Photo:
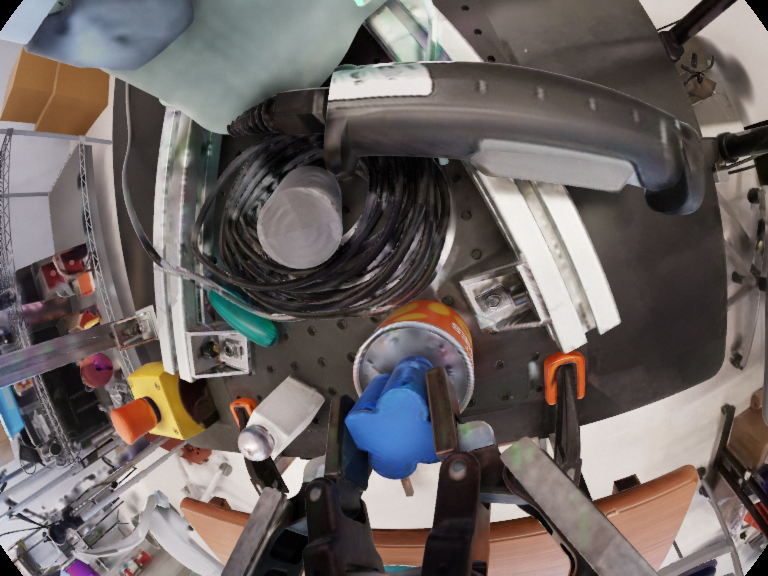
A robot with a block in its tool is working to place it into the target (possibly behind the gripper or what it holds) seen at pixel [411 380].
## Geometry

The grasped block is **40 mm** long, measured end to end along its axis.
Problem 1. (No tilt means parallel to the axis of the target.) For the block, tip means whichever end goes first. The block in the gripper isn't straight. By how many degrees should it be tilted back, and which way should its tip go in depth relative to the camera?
5°, tip toward the camera
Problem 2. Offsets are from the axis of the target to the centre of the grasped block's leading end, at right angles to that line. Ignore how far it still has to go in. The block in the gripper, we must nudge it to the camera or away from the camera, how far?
To the camera, 4 mm.
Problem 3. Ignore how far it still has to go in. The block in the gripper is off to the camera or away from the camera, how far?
Away from the camera, 4 mm.
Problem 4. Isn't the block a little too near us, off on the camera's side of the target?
No
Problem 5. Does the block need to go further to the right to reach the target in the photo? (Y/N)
N
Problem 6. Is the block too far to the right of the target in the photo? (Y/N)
Y
